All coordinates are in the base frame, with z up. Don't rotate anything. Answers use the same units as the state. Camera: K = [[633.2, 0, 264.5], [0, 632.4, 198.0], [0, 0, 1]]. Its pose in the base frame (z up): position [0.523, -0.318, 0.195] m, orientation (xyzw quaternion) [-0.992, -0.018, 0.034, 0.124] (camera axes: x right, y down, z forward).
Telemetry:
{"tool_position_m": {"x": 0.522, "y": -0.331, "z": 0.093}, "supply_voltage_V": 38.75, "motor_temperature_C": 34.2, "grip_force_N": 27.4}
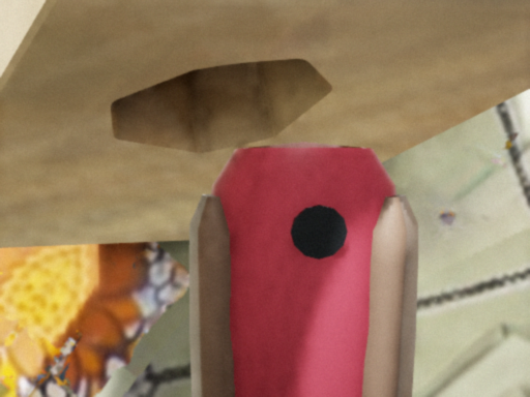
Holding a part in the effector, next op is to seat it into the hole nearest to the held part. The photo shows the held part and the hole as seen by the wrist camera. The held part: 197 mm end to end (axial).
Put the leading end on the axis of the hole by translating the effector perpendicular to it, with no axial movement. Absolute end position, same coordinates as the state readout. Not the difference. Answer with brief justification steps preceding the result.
Now at {"x": 0.522, "y": -0.331, "z": 0.093}
Move by {"x": -0.011, "y": -0.003, "z": -0.016}
x: 0.522 - 0.011 = 0.511
y: -0.331 - 0.003 = -0.334
z: 0.093 - 0.016 = 0.077
Final answer: {"x": 0.511, "y": -0.334, "z": 0.077}
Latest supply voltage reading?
38.75 V
